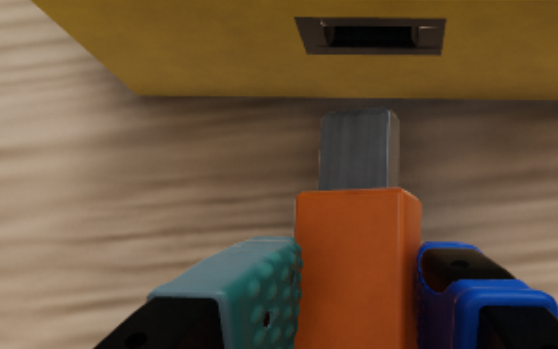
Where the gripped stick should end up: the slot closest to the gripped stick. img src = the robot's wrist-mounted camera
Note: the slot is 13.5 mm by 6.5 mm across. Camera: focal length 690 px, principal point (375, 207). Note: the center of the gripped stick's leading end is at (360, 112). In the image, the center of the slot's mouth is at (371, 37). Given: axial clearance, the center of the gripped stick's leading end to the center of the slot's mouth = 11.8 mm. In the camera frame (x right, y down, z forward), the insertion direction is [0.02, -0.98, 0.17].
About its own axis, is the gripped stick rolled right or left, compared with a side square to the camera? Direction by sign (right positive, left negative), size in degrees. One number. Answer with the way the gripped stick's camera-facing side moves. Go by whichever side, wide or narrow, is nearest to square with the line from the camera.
-22

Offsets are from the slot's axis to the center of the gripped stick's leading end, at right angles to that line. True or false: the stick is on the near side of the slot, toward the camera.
False

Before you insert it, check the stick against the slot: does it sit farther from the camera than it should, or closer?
Farther

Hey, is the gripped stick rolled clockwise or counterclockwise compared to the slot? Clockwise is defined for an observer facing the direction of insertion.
counterclockwise

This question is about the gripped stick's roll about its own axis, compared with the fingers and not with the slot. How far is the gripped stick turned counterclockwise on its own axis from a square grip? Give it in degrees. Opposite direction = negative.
18
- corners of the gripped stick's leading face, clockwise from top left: (320, 110), (389, 104), (400, 114), (333, 119)
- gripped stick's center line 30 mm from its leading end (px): (355, 289)
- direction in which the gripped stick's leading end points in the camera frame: [0.02, -0.99, 0.16]
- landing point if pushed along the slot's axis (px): (362, 46)
